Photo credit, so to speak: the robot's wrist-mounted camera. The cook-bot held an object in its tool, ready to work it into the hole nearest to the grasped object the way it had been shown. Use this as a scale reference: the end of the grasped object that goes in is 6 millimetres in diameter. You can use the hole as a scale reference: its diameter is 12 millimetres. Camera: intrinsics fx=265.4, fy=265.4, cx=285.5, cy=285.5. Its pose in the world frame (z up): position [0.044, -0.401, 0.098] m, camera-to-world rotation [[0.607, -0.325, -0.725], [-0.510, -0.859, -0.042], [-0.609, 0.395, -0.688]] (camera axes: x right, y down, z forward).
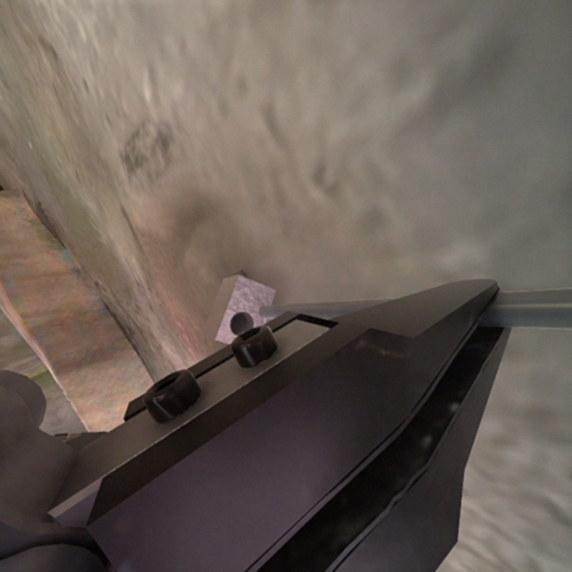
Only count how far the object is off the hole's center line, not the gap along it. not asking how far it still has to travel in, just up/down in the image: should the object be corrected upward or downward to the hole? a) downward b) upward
a

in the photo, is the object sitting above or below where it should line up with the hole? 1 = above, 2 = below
1

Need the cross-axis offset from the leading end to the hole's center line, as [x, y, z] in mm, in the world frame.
[-3.0, -2.9, 7.2]

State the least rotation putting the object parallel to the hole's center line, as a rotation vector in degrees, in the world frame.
[-1, -7, 1]

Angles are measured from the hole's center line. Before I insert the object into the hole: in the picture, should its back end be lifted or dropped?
Dropped

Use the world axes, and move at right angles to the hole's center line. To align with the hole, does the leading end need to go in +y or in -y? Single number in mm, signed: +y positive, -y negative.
-3

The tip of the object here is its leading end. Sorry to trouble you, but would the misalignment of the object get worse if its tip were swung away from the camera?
No

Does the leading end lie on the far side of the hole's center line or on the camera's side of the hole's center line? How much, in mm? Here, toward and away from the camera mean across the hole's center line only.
far side, 4 mm

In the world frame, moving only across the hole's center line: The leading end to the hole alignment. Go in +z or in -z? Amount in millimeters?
+z, 7 mm
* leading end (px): (263,311)
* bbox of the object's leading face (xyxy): [257, 305, 269, 318]
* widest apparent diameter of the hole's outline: 25 px
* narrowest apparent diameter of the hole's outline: 23 px
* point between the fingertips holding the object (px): (493,293)
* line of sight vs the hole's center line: 18°
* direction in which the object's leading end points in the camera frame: [-0.54, 0.09, 0.84]
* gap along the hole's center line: 15 mm
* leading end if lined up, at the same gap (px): (252,327)
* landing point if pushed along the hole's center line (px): (252,310)
